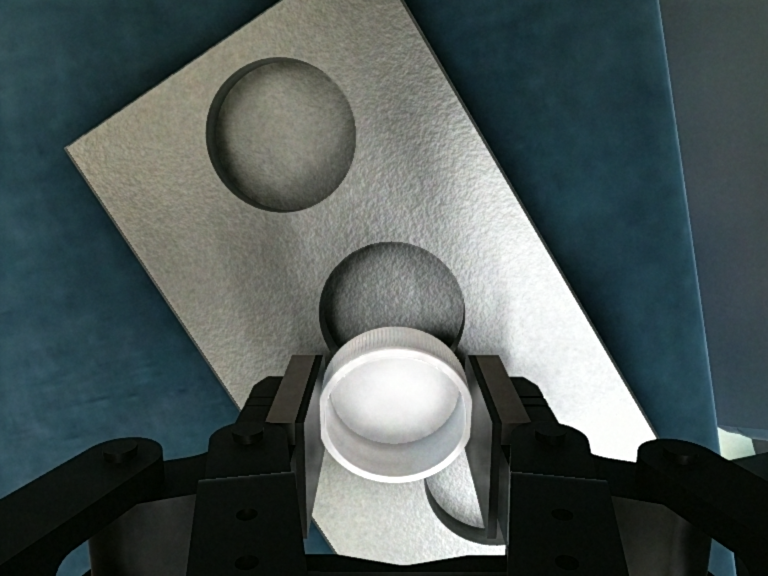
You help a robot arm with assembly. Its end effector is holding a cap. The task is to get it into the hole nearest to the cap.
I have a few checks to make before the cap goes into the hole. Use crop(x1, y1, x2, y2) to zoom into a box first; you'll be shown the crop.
crop(160, 126, 610, 576)
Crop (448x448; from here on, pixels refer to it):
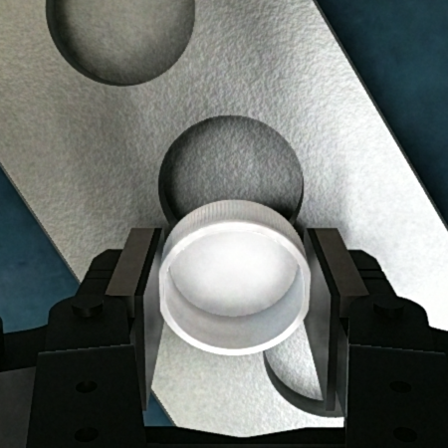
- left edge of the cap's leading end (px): [165, 249]
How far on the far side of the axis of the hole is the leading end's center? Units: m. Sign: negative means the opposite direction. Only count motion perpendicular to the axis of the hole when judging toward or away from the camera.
0.0148
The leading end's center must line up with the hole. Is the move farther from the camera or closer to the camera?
closer
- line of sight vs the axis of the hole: 13°
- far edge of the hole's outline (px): [217, 256]
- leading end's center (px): [233, 259]
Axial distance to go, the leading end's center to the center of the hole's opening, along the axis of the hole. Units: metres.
Can't tell exactly when looking along the axis: roughly 0.0000 to 0.0110 m. A look from the side would settle it.
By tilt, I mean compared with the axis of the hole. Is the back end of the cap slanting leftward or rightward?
It slants rightward.
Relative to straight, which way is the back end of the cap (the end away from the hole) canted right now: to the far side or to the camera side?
Far side
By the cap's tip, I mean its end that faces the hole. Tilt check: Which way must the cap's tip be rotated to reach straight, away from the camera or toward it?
The tip must be rotated 12° away from the camera.
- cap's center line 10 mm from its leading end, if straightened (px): [231, 274]
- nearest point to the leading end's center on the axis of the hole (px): [229, 192]
